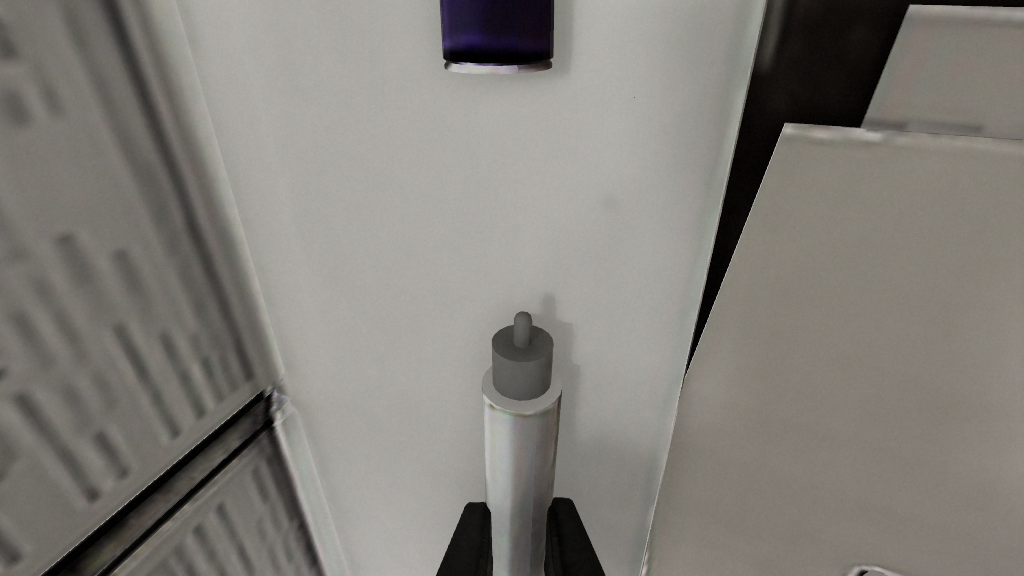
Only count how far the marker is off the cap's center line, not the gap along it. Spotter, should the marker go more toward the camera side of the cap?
No
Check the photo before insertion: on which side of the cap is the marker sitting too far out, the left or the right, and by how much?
The right, 3.0 mm
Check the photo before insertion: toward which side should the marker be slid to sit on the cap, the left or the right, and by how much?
The left, 3.0 mm
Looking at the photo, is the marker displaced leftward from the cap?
No
